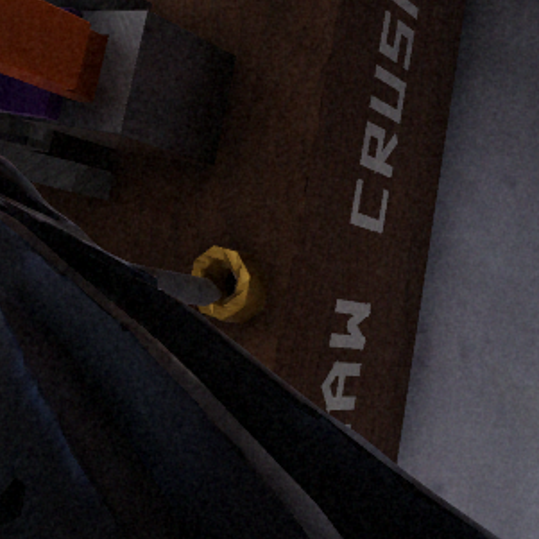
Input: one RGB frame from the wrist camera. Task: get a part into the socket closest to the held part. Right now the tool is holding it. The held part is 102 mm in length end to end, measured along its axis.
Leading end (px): (217, 294)
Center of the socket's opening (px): (218, 282)
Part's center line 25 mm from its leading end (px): (162, 284)
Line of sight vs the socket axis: 33.7 degrees
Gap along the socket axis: 2.6 mm
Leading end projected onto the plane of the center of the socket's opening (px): (224, 295)

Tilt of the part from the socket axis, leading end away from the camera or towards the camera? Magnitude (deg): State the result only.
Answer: Away, 7.4 degrees

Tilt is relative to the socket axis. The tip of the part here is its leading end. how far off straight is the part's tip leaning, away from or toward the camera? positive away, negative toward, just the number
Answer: +7.4°

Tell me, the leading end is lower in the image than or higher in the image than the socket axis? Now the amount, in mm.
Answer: Lower, 2.6 mm

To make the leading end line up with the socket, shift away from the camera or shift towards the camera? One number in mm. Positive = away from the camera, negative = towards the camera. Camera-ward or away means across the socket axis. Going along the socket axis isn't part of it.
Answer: 1.8

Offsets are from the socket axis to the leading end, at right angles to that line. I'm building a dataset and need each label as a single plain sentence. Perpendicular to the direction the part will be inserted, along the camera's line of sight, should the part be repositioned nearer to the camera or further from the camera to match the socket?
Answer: It should be repositioned further from the camera.
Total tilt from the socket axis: 7.4 degrees
